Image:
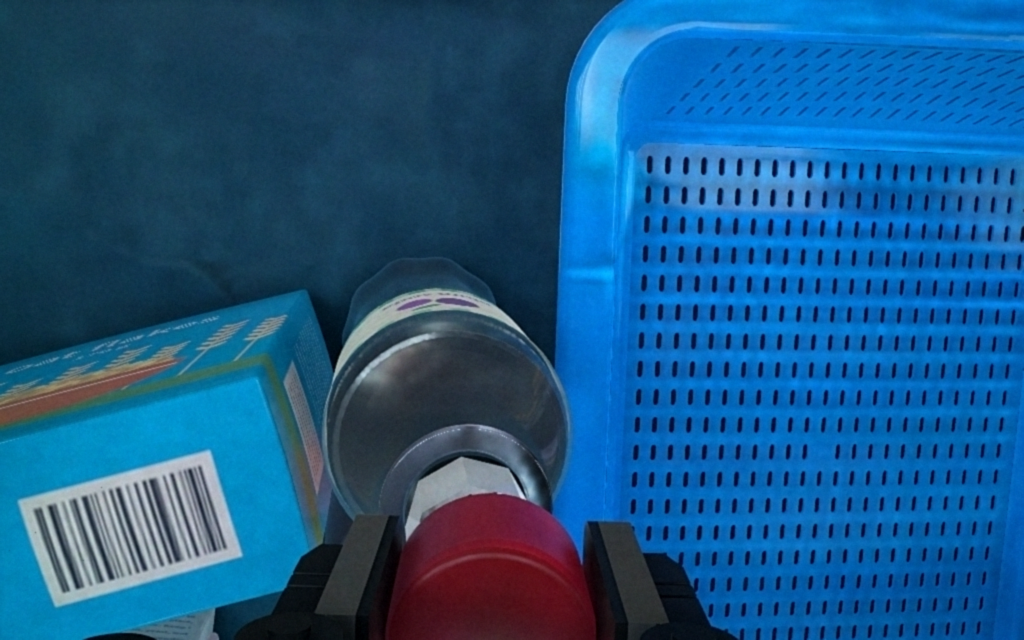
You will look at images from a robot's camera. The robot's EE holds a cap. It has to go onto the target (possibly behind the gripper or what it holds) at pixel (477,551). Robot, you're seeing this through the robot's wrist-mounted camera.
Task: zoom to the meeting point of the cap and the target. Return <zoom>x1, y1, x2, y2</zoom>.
<zoom>350, 390, 600, 640</zoom>
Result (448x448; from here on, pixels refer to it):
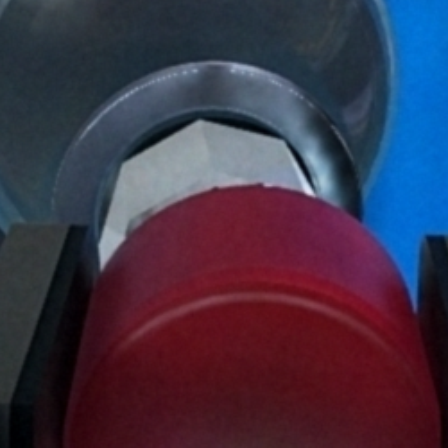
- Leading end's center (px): [250, 345]
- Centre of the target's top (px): [227, 290]
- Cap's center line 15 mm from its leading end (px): [252, 424]
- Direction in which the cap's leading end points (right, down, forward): [-0.03, -0.16, 0.99]
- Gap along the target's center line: 17.5 mm
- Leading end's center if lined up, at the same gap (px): [246, 366]
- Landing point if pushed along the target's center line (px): [231, 270]
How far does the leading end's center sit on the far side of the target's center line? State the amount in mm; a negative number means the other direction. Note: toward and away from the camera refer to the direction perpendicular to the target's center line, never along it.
-1.8
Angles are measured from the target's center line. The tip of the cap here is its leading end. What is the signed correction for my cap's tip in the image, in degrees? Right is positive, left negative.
-5°
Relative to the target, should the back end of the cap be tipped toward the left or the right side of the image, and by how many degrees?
Toward the right side, 5 degrees
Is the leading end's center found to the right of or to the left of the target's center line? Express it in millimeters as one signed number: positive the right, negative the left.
0.8
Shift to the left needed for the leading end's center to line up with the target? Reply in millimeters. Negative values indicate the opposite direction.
0.8
